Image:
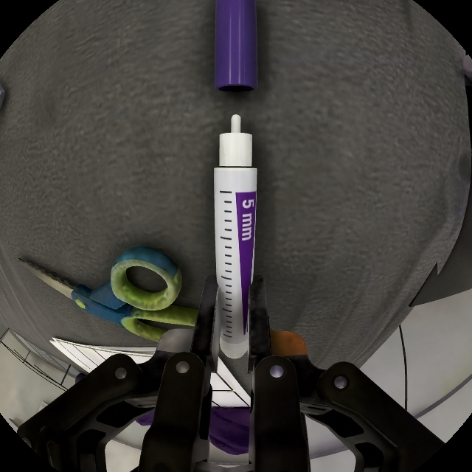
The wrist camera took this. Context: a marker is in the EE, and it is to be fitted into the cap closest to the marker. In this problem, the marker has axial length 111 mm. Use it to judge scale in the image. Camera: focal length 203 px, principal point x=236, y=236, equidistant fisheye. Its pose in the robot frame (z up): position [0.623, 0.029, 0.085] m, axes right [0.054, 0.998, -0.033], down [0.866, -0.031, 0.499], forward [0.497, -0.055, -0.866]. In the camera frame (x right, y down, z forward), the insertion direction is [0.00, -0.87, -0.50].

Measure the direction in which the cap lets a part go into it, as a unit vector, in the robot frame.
[-1.00, 0.05, 0.00]
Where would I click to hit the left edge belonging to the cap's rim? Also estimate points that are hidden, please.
x=218, y=89
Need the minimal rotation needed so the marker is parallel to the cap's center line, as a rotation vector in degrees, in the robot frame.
[1, 11, 0]
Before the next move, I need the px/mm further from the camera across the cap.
0.5
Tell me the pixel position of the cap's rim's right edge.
x=254, y=89
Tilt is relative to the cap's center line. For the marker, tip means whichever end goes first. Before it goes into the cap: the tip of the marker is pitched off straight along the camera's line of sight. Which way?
Away from the lens
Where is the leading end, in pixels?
x=236, y=114
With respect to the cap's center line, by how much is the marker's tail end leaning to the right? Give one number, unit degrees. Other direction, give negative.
-1
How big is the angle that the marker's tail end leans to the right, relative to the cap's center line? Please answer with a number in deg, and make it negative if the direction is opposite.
-1
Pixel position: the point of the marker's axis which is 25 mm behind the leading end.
x=235, y=182
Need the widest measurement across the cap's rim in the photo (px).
36
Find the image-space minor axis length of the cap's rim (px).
7
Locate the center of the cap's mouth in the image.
x=236, y=88
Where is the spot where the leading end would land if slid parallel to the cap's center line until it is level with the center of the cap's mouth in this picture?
x=236, y=88
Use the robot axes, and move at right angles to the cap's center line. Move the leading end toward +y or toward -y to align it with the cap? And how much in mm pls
0.0 mm
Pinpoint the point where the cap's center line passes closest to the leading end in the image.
x=236, y=114
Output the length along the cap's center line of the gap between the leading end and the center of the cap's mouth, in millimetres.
10.0
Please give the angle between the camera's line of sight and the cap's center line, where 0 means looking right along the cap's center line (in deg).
78
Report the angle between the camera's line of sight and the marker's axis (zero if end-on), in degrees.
75
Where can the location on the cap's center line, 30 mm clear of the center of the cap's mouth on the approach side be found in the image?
x=236, y=167
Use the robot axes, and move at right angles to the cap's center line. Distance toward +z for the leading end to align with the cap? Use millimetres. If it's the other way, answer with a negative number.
-1.5
